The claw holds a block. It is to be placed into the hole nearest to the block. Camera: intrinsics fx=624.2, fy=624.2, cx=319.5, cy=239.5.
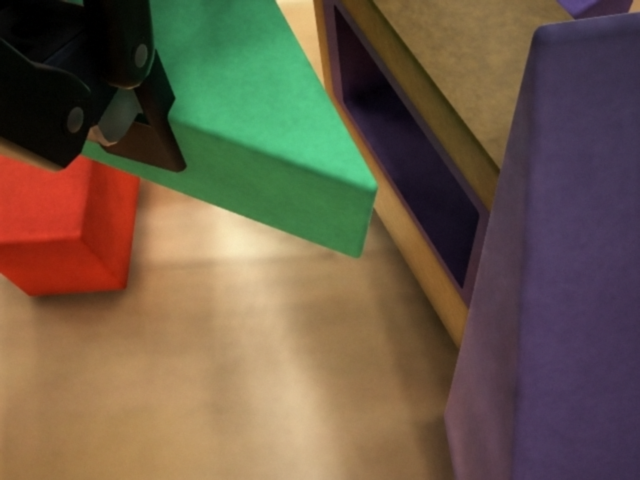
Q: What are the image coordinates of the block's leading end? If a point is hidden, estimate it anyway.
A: [302, 97]
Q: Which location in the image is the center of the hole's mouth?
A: [397, 145]
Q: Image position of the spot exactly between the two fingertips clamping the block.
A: [194, 79]
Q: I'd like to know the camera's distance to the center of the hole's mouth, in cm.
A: 17.4 cm
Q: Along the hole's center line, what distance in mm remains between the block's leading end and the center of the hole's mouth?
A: 22.2 mm
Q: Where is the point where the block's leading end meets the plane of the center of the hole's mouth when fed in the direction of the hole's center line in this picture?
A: [385, 63]
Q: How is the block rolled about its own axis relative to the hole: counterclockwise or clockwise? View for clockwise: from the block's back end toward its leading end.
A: clockwise
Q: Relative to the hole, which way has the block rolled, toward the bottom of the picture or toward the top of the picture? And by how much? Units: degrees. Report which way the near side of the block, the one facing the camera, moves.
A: down, 9 degrees
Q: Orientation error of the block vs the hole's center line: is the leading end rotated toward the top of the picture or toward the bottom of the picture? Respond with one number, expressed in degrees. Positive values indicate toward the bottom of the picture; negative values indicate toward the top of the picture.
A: 1
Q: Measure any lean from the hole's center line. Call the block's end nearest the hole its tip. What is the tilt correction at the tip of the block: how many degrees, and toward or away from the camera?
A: 3° toward the camera
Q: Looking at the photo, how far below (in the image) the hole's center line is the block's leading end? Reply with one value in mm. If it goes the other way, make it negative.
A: -20.5
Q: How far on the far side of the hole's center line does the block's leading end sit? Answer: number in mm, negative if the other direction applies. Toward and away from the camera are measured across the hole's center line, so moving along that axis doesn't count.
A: -15.8
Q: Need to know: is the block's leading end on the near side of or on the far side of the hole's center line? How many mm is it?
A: near side, 15.8 mm
